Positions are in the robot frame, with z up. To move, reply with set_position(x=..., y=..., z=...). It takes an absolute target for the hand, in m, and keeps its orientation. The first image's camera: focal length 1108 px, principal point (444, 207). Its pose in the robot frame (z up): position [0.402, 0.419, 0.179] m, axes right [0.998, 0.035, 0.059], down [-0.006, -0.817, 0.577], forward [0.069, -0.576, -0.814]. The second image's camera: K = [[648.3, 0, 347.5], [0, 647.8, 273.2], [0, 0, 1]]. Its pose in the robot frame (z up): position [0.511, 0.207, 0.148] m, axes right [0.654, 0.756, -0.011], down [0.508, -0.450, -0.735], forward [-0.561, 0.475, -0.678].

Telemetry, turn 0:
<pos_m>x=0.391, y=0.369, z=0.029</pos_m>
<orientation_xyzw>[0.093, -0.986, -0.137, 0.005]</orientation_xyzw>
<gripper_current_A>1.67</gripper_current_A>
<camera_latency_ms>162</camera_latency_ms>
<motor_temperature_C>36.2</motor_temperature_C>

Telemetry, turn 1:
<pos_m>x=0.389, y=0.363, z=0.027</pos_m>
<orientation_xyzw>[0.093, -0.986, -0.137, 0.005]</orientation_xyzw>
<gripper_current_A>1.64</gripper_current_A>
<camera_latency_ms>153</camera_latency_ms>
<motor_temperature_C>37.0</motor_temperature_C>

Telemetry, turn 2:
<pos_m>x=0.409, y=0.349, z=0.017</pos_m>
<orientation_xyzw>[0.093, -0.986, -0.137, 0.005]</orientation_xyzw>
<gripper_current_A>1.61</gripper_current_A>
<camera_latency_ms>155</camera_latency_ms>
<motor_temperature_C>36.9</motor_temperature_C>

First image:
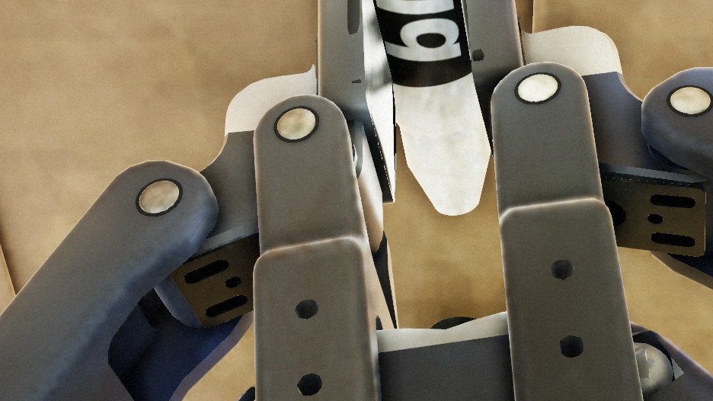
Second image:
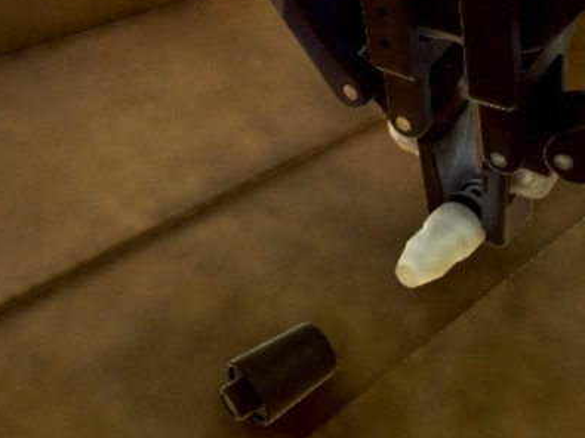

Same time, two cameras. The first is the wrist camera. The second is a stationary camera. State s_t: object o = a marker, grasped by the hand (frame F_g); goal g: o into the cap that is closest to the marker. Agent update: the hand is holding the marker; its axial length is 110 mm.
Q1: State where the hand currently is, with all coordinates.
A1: x=0.409, y=0.349, z=0.017
